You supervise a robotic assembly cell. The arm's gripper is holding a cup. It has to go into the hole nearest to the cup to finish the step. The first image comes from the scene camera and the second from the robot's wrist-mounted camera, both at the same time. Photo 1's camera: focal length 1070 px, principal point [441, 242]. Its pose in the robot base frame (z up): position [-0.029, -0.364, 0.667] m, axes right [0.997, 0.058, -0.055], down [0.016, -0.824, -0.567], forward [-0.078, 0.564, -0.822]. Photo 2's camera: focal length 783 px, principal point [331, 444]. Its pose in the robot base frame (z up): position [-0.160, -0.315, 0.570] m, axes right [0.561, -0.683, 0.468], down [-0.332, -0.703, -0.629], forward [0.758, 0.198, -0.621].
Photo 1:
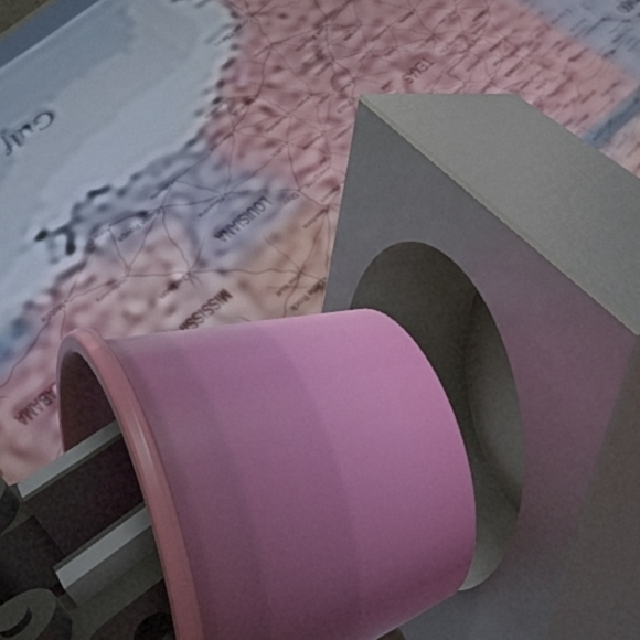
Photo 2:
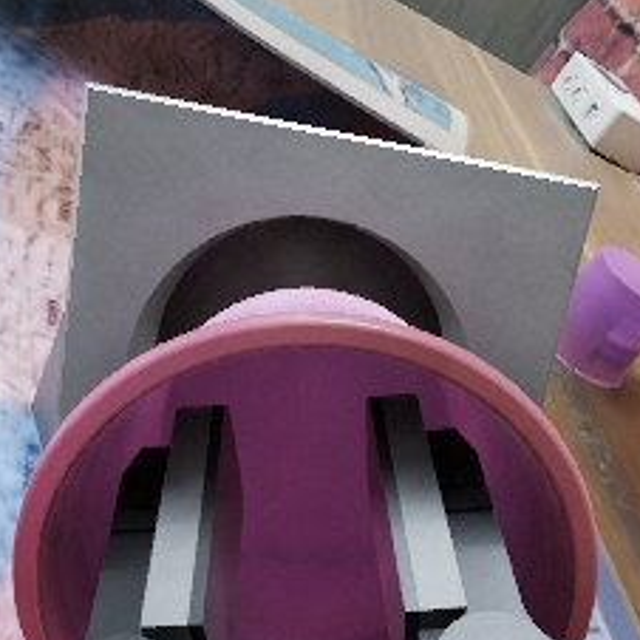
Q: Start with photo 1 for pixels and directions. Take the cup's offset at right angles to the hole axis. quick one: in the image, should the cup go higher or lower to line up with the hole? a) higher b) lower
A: a
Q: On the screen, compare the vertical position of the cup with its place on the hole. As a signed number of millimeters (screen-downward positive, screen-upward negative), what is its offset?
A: +6 mm
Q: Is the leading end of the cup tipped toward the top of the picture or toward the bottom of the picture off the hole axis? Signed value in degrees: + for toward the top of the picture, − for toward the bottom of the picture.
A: 6
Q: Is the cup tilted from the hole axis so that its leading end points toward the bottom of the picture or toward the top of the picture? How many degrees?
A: 6° up
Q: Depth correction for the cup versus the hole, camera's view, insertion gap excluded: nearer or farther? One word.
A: nearer
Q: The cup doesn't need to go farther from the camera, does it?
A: No, it doesn't.
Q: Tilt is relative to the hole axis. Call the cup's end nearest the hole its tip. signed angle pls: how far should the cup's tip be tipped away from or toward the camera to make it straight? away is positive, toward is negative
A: +4°
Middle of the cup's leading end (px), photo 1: [396, 452]
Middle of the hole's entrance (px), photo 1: [420, 413]
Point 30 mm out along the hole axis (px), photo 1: [274, 440]
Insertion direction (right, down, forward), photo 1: [0.85, -0.07, 0.53]
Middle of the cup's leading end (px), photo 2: [306, 438]
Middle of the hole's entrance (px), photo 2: [300, 397]
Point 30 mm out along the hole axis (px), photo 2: [299, 439]
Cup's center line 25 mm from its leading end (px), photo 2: [307, 499]
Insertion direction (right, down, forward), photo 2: [-0.03, -0.27, 0.96]
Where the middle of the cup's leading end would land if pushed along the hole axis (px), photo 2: [306, 430]
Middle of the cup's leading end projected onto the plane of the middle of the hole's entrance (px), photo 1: [420, 447]
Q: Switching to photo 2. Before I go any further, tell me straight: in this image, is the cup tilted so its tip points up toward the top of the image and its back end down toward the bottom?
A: Yes
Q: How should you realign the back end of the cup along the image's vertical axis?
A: Tilt it up
